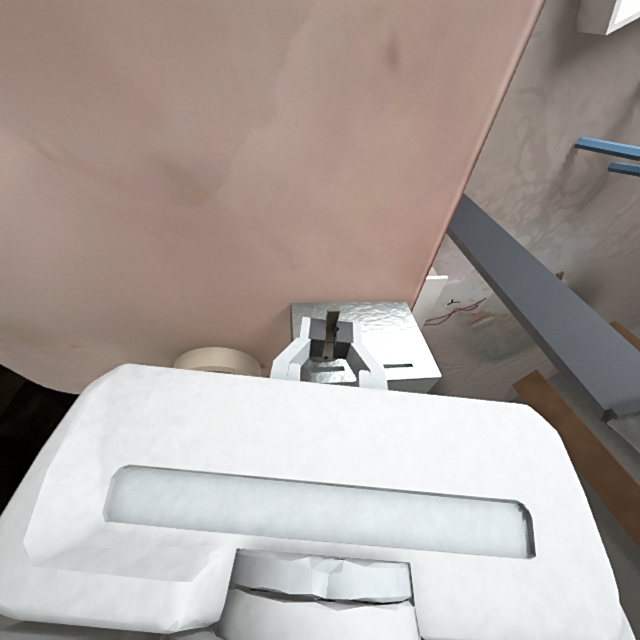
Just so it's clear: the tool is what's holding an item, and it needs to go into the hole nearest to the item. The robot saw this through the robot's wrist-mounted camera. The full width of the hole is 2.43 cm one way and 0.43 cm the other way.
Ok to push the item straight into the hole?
No. Move the item 4.4 mm right and 5.0 mm toward the camera. Then guide it straight in.
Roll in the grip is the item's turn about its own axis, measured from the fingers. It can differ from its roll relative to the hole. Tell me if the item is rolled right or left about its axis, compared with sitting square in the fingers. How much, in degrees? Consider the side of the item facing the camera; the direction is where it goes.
Right, 11°
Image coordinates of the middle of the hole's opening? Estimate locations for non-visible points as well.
(328, 369)
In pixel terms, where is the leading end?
(323, 360)
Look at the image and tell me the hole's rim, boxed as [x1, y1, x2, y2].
[311, 365, 345, 372]
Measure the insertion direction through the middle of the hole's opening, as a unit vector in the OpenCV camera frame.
[-0.11, 0.66, 0.75]
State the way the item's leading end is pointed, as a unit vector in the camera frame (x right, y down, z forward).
[-0.09, 0.65, 0.75]
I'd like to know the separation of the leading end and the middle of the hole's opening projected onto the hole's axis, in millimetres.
1.9 mm
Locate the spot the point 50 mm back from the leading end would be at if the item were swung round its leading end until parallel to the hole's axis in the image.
(334, 314)
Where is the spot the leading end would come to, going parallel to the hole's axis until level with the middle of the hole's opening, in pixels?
(323, 362)
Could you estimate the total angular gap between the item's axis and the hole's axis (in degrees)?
1°
